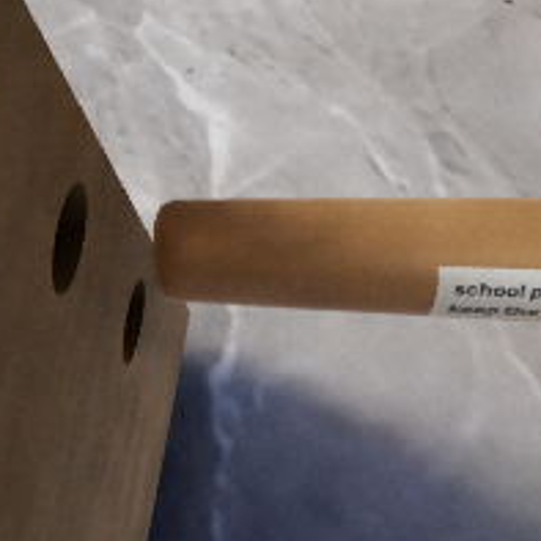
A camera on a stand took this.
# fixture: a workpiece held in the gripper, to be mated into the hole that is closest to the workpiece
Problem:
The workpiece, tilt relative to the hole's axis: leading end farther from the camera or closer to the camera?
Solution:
closer

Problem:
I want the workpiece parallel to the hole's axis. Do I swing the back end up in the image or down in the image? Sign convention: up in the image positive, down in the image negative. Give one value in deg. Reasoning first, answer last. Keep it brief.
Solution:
Leading end at (156, 249)
30 mm back along its center line: (477, 257)
If it were straight, that would be at (503, 322)
The difference has a component of 61.3 px up in the image
At about 11.26 px/mm, that's 61.3 / 11.26 = 5.4 mm
Its back end leans asin(5.4 / 30) = 10° that way, so its leading end points down in the image
Final answer: -10
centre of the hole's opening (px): (70, 238)
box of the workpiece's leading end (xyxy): [149, 200, 163, 300]
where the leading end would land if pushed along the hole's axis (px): (70, 231)
